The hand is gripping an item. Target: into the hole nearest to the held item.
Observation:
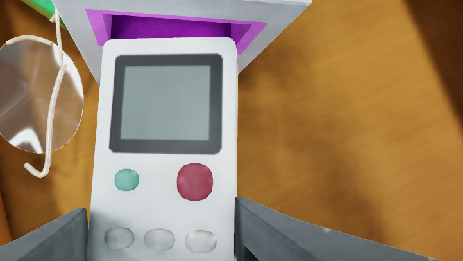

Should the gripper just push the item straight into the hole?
No. Twist the item 15.3° clockwise, as seen from its rear end. Then slide it straight in.
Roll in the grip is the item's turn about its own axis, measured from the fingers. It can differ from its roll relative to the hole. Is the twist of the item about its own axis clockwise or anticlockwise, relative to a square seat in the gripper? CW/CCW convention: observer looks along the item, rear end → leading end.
anticlockwise
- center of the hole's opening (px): (175, 35)
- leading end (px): (175, 50)
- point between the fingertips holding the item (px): (161, 222)
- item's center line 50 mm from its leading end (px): (169, 211)
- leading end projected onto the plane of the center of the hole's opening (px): (176, 35)
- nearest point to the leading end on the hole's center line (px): (174, 50)
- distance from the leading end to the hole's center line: 0.4 mm
